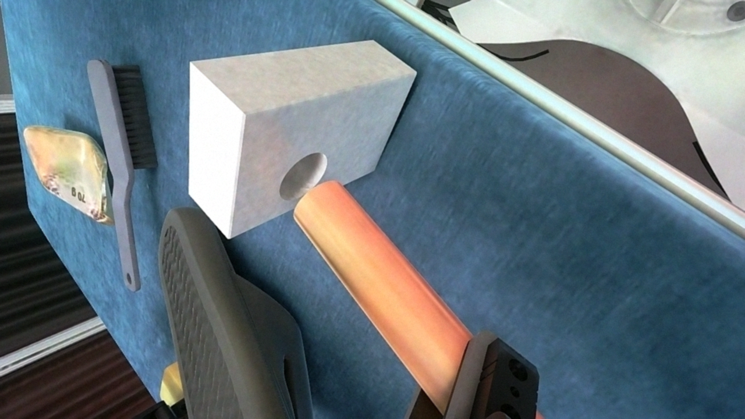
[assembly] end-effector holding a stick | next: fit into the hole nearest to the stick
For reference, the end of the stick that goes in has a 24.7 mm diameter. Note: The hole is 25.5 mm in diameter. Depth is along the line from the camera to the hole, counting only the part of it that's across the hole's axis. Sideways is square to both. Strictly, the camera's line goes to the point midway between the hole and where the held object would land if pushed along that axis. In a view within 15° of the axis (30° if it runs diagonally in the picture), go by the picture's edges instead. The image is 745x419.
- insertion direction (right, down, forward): [-0.70, -0.65, 0.31]
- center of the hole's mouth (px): (304, 177)
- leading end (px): (317, 201)
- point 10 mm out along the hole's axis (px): (319, 192)

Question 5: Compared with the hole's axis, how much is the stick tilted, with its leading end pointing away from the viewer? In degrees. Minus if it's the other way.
2

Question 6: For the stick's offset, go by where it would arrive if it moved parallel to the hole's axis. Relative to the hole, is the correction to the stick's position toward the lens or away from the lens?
Toward the lens

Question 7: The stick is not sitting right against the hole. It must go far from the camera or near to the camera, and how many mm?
Near to the camera, by 2.7 mm.
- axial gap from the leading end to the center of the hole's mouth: 0.0110 m

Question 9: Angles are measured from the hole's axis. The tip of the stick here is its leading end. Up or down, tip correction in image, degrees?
Down 6°

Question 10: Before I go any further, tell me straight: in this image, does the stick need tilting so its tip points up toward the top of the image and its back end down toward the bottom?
No
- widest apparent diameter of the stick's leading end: 58 px
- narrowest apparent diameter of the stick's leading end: 26 px
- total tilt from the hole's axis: 6°
